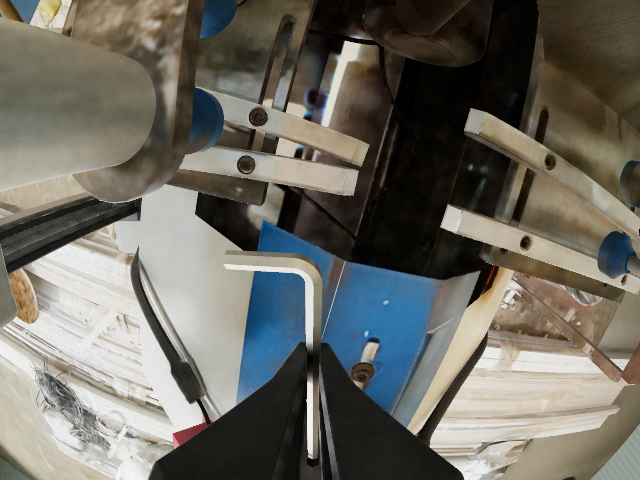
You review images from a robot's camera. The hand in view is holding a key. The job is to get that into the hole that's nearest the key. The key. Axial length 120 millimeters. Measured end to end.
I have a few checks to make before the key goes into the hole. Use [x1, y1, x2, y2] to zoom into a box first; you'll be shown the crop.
[270, 380, 370, 480]
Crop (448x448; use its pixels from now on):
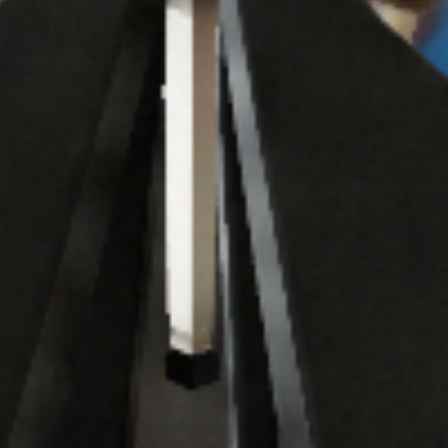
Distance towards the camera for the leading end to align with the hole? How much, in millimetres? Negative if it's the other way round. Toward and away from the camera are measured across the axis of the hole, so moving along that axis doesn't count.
+3
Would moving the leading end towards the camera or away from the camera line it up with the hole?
towards
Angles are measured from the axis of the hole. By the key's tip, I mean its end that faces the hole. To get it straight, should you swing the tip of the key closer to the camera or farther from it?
closer
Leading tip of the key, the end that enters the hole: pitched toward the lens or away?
Away
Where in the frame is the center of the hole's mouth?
[191, 366]
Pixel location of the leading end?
[192, 341]
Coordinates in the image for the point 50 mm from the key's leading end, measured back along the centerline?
[192, 113]
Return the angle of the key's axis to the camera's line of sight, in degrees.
26 degrees
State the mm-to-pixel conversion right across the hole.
8.7
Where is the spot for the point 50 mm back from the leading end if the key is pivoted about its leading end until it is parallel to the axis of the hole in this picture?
[195, 55]
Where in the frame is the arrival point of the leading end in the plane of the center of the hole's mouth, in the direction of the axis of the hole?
[192, 344]
